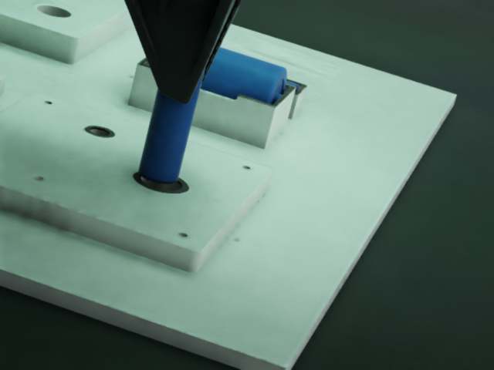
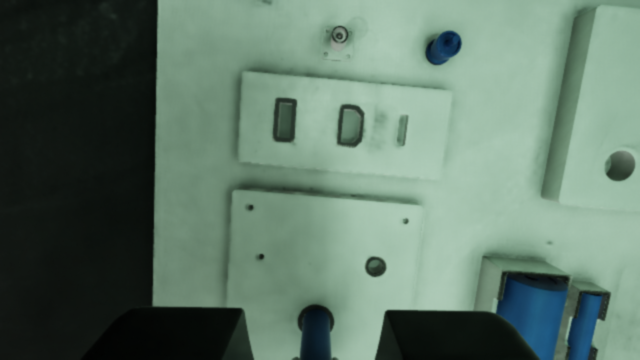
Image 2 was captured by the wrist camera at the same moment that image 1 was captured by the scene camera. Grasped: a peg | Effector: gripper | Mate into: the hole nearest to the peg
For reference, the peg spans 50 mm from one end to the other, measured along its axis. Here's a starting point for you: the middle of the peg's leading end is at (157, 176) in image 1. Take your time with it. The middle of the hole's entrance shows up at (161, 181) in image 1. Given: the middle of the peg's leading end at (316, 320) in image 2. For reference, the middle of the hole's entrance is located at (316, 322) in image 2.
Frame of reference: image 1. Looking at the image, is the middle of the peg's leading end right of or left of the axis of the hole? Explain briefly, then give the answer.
Leading end at (157, 176), hole at (161, 181)
Gap along the axis ≈ 1.7 mm
Pushed straight in, it lands at (156, 180)
Its miss has a component of 4.9 px left
Scale that way ≈ 2.54 px/mm
Offset = 4.9 / 2.54 = 1.9 mm
Answer: Left
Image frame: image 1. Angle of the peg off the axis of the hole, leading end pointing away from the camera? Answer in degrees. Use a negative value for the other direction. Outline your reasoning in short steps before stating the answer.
If it were straight, the peg would be seen about 69° from end-on
It's seen about 69° from end-on
Its rear end leans 69 - 69 = 0°
Answer: 0
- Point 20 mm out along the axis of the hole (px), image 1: (172, 135)
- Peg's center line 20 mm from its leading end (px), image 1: (169, 129)
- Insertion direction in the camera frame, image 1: [-0.24, 0.91, 0.35]
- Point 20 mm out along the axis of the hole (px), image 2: (315, 344)
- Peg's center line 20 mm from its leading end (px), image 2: (315, 343)
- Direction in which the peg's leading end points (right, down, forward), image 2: [0.00, -0.13, 0.99]
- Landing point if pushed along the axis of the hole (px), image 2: (316, 319)
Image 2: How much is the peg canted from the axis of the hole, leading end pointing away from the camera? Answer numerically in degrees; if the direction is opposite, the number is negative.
0
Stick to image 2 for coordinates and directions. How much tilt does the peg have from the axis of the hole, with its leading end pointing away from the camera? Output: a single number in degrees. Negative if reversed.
0
